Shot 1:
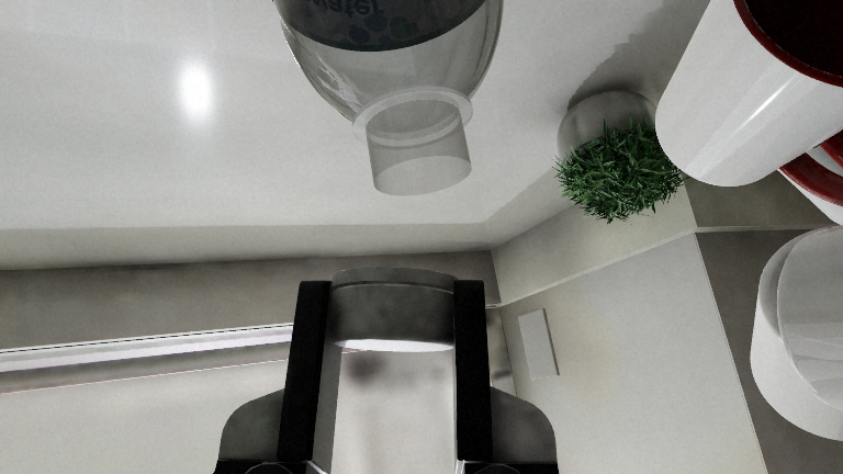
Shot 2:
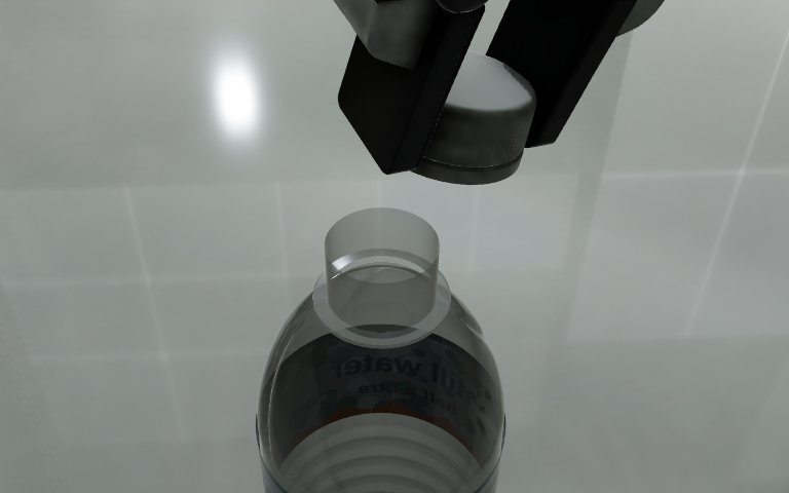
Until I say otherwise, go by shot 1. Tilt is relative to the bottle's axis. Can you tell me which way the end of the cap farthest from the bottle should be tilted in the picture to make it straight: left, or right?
Right
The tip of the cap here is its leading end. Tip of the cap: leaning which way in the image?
Right
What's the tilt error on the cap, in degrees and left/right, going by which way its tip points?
11° right
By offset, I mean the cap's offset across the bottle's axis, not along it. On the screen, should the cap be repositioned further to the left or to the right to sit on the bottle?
It should be repositioned further to the right.
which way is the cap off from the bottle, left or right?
left
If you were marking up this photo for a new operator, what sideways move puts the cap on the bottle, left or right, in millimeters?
Right, 10.5 mm
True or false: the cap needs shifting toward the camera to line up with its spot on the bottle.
False
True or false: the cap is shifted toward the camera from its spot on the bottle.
True
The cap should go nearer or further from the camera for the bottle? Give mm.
Further, 7.1 mm.
